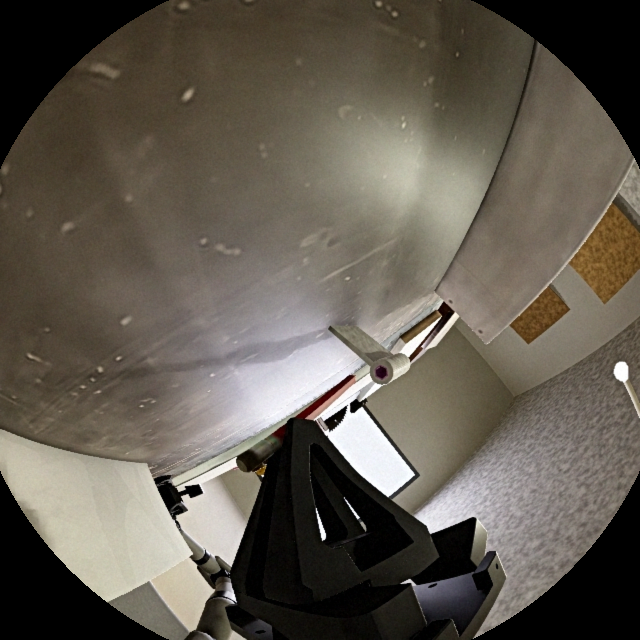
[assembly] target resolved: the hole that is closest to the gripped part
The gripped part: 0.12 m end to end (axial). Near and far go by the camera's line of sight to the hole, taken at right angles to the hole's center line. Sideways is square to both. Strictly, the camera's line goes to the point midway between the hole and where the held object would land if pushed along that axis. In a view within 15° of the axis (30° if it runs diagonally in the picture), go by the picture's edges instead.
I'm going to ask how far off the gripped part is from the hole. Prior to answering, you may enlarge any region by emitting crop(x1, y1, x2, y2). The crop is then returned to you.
crop(310, 330, 410, 430)
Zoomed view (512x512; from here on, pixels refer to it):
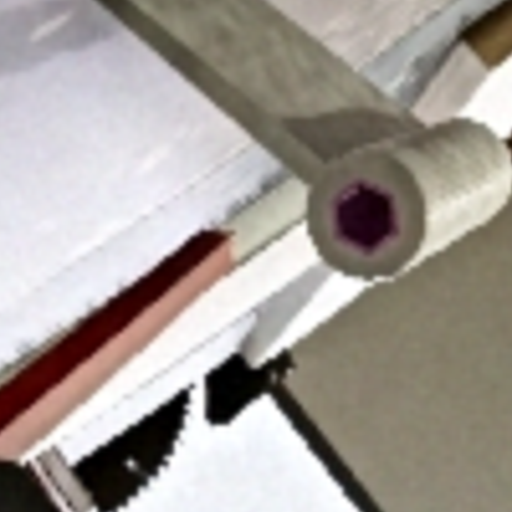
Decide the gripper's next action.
Swing the gripped part's tail end 10° up in the image and 4° away from the camera, pivoting on its leading end. Shift the gripped part 5.5 mm down in the image and 12.1 mm toward the camera. Then push it straight in.
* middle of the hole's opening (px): [364, 216]
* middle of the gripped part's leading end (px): [232, 232]
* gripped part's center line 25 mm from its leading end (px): [167, 290]
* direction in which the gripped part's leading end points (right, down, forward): [0.47, -0.11, 0.87]
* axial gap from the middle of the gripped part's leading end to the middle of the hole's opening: 19.8 mm
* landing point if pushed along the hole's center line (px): [289, 211]
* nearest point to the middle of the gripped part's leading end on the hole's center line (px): [314, 239]
